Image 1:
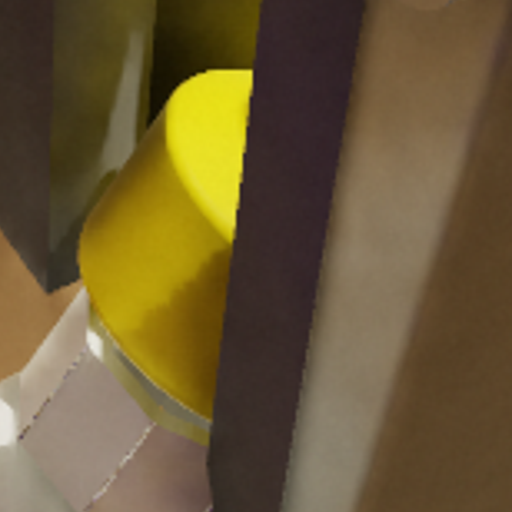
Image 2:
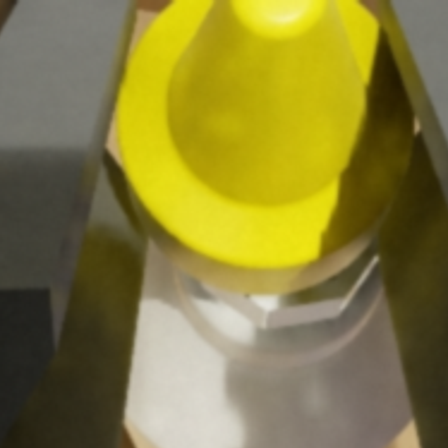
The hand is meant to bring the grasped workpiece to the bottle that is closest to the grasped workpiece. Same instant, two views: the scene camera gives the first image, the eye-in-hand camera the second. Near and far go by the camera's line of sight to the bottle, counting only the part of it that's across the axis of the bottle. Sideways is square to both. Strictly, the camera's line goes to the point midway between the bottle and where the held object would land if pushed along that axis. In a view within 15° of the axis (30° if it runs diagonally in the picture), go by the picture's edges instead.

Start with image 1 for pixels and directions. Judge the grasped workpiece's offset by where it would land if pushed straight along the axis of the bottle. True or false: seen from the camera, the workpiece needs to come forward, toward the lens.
True

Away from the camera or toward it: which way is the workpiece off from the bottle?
away
